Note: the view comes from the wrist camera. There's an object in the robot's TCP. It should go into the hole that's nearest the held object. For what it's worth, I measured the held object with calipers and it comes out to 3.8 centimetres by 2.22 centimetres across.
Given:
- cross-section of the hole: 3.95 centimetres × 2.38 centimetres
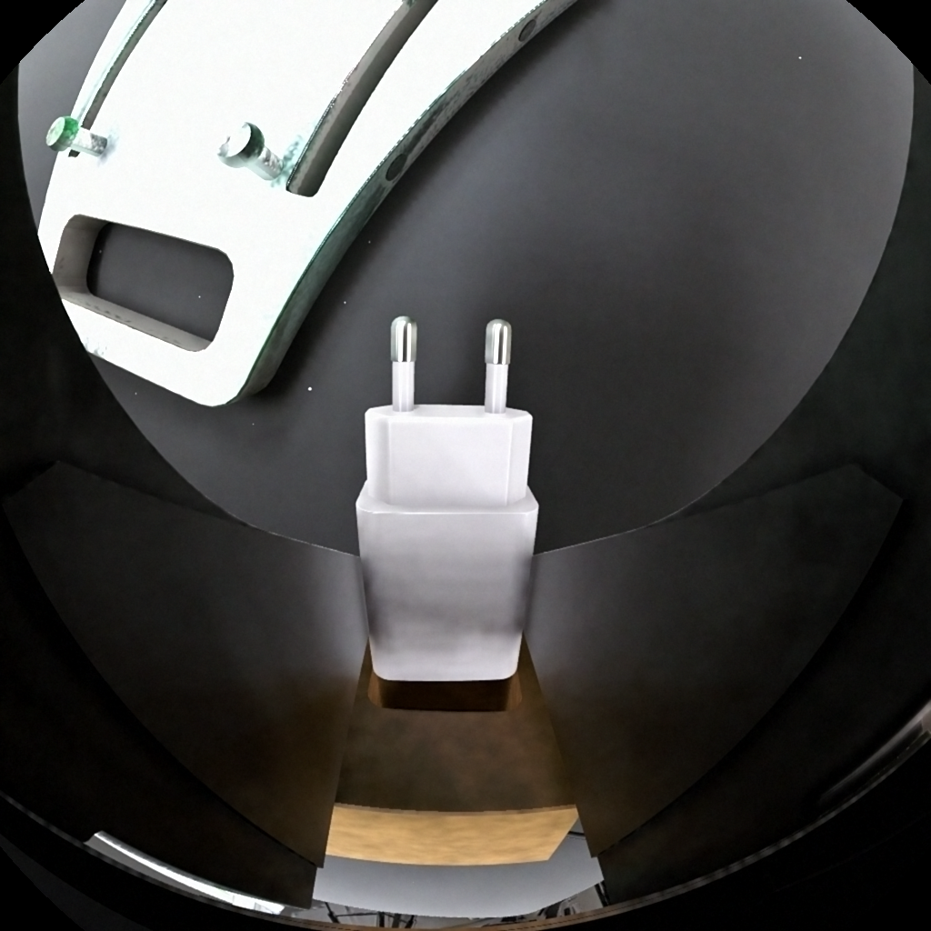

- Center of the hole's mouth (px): (445, 677)
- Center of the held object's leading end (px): (444, 651)
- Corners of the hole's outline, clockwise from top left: (377, 643), (513, 647), (524, 710), (364, 706)
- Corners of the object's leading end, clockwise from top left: (379, 625), (507, 625), (519, 678), (370, 679)
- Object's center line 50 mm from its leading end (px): (447, 481)
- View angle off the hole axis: 41.6°
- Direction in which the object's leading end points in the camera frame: [-0.04, 0.95, 0.31]

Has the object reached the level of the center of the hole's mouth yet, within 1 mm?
No
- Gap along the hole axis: 4 mm
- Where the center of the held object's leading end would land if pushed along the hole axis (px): (444, 660)

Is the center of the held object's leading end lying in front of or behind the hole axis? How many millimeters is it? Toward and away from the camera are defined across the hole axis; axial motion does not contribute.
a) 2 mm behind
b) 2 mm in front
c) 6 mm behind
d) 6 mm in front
c

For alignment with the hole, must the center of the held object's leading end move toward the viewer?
Yes

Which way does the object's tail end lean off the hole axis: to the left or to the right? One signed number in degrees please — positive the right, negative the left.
-0.9

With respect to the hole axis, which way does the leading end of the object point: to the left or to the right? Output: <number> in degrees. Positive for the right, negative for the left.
0.9

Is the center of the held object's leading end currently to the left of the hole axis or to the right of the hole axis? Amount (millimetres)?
0 mm

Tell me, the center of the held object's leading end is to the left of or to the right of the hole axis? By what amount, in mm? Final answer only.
0 mm

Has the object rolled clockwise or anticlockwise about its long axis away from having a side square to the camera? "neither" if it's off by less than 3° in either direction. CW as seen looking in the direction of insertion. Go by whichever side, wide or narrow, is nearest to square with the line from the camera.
neither

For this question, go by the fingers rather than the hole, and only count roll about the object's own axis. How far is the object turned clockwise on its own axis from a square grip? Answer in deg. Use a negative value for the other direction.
0.1

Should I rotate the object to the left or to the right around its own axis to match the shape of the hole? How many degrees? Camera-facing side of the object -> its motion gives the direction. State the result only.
Left, 2.1°

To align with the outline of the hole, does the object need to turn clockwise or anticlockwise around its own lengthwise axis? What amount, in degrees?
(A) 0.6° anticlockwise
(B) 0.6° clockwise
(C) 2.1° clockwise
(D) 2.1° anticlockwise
C

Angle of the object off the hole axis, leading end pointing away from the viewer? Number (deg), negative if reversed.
-0.8
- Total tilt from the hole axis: 1.1°
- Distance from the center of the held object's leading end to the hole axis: 6 mm
